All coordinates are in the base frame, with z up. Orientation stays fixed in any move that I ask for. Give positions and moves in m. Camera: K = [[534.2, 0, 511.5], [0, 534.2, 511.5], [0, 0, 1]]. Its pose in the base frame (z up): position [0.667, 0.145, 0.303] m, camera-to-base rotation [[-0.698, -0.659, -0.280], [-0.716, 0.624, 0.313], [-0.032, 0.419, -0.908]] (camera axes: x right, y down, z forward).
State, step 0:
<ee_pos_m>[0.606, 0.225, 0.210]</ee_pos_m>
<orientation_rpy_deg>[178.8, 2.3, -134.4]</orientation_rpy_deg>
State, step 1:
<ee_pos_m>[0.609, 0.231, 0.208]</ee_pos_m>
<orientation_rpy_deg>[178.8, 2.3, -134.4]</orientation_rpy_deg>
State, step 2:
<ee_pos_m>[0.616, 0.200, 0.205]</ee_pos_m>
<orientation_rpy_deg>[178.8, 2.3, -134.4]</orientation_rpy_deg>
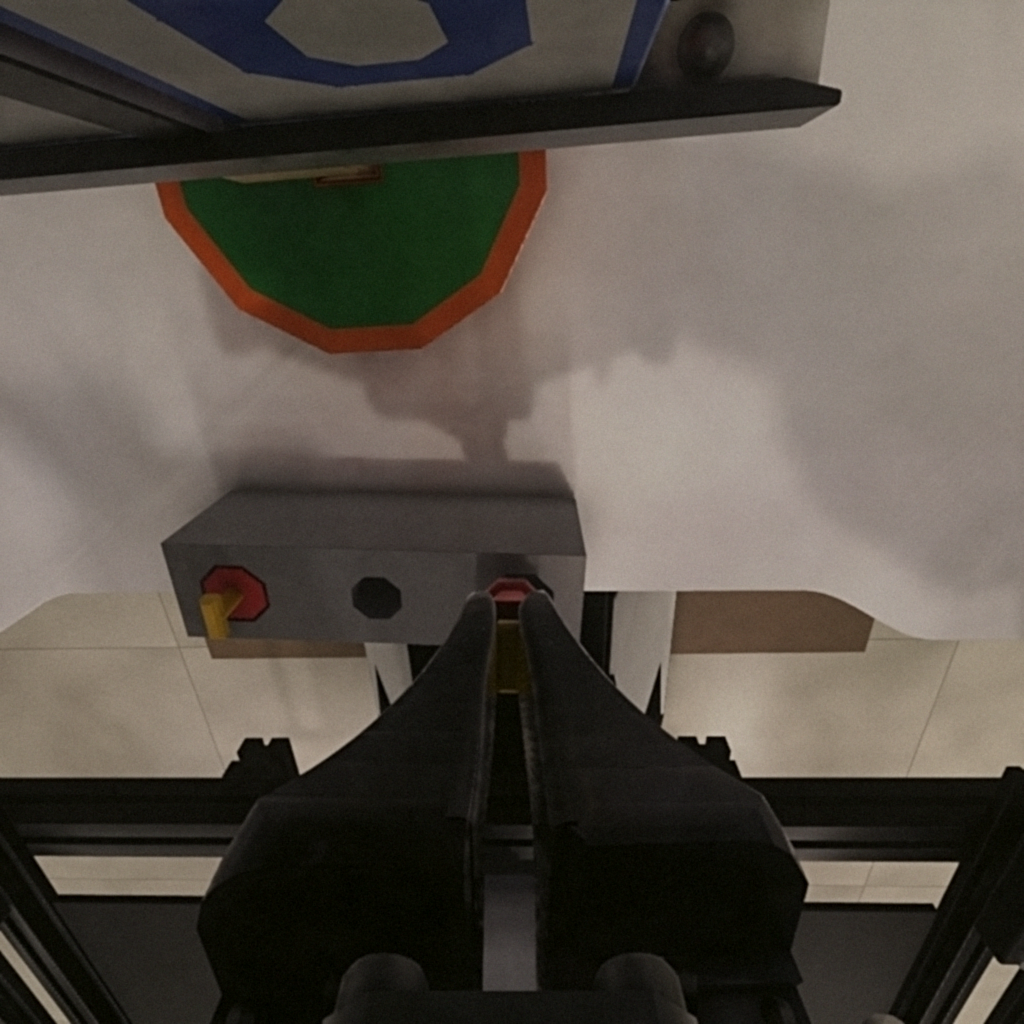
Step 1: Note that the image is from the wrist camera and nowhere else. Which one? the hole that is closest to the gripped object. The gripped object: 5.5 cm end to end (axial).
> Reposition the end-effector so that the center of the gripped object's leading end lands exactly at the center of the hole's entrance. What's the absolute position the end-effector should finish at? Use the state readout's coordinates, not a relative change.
[0.613, 0.200, 0.199]
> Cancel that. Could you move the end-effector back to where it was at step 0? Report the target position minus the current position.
[-0.010, 0.025, 0.005]
